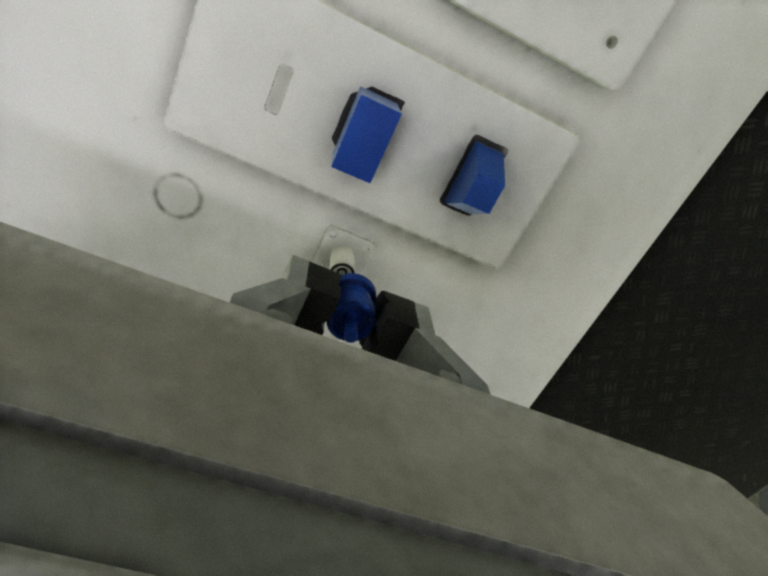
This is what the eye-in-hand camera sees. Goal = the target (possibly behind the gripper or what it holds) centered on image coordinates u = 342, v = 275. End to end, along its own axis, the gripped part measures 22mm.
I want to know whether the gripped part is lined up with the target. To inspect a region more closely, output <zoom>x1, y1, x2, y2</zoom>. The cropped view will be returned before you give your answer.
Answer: <zoom>270, 190, 420, 340</zoom>
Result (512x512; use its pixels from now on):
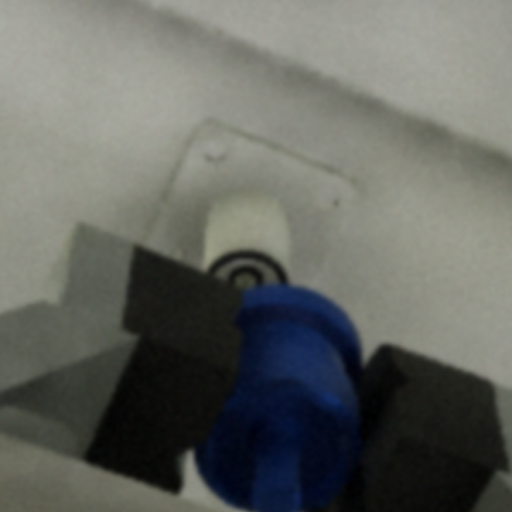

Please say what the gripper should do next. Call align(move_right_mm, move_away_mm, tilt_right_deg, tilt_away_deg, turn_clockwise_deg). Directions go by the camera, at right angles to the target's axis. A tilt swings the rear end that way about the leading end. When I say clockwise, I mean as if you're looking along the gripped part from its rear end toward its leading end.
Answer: align(-3.0, 2.2, 1, -2, 0)

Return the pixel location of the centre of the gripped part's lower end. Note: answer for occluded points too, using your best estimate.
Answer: (278, 354)

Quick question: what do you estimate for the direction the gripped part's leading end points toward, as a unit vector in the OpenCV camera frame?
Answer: [-0.04, -0.51, 0.86]

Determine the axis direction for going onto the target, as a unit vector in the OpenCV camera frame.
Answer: [-0.06, -0.47, 0.88]

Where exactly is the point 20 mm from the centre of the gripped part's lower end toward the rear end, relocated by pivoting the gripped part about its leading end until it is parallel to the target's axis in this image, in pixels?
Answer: (279, 480)

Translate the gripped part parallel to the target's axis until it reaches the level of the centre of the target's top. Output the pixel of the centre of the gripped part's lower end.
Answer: (277, 271)
